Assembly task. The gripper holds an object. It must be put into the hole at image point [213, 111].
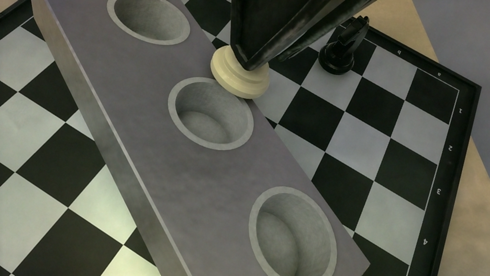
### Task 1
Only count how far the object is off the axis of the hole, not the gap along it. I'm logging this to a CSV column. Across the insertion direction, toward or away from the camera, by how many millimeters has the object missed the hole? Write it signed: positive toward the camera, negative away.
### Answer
-22

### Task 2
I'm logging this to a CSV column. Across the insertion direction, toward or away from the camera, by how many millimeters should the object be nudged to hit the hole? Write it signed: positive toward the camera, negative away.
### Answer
22

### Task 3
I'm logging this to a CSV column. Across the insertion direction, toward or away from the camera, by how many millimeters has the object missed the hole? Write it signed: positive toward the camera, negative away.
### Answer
-22

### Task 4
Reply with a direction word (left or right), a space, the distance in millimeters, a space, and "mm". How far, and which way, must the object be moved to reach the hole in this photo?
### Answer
left 1 mm

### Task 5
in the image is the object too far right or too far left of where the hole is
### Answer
too far right

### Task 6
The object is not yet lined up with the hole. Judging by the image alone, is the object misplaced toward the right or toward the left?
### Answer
Toward the right
